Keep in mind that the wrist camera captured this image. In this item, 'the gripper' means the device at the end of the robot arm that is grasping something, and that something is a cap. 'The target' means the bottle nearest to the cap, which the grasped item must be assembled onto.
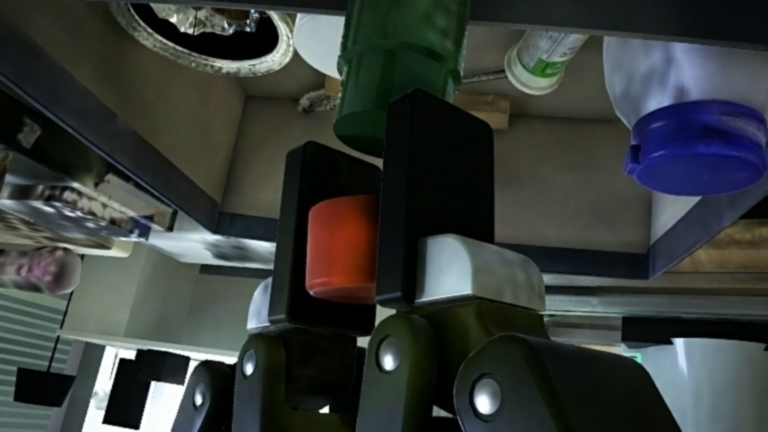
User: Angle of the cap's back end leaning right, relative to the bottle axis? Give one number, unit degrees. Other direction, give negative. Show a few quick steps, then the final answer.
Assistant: Leading end at [377, 215]
10 mm back along its center line: [376, 267]
If it were straight, that would be at [369, 266]
The difference has a component of 7.1 px right
At about 5.42 px/mm, that's 7.1 / 5.42 = 1.3 mm
Its back end leans asin(1.3 / 10) = 7° that way, so its leading end points left
Answer: +7
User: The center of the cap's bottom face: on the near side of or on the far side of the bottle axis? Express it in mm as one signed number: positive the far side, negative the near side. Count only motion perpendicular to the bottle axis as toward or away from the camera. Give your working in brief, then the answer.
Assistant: Leading end at [377, 215], bottle at [389, 137]
Gap along the axis ≈ 16.3 mm
Pushed straight on, it lands at [390, 137]
Its miss has a component of 0.8 px to the near side
Scale that way ≈ 2.14 px/mm
Offset = 0.8 / 2.14 = 0.4 mm
Answer: -0.4
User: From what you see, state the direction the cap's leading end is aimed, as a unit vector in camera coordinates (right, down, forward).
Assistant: [0.02, -0.96, 0.27]
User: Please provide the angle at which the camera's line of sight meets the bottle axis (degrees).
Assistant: 65°
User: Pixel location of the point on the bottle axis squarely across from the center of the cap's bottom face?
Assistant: [377, 215]
